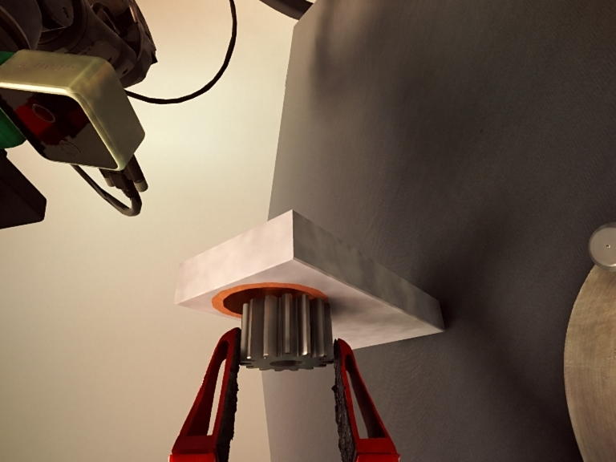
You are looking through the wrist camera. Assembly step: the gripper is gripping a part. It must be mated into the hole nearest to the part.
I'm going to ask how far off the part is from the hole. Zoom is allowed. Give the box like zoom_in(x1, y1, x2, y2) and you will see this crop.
zoom_in(190, 220, 430, 460)
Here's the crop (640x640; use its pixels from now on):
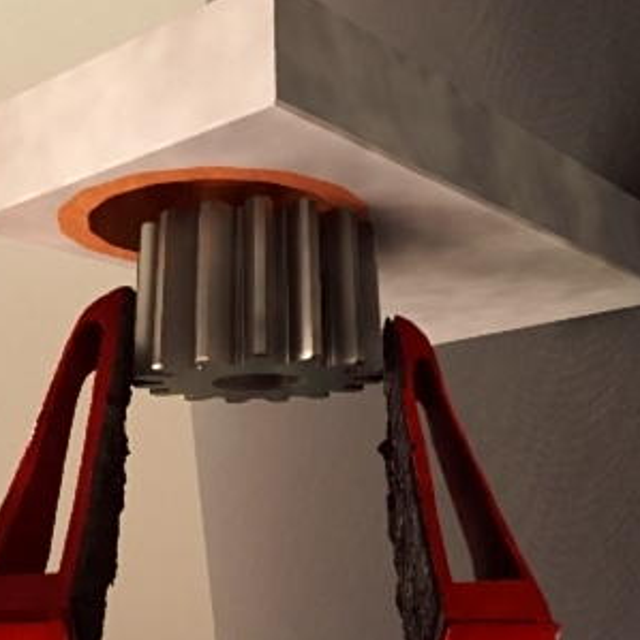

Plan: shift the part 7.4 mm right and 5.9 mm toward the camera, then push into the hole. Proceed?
Not yet. That move goes the wrong way. Move the part 7.4 mm left and 5.9 mm toward the camera. Then push it straight in.

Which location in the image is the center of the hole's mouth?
[215, 224]

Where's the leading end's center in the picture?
[258, 235]

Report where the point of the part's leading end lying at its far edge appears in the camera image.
[256, 268]

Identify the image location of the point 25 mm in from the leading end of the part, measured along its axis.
[258, 380]

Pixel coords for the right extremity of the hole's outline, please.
[341, 222]

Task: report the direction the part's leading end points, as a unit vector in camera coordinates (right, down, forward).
[-0.03, -0.87, 0.50]

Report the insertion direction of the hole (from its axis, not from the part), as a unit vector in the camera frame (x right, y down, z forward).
[-0.04, -0.87, 0.49]

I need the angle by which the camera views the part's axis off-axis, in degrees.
72 degrees

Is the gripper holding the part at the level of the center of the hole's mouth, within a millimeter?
yes

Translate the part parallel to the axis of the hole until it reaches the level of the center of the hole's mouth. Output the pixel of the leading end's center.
[258, 234]

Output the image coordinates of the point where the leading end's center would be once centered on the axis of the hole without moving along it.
[215, 225]
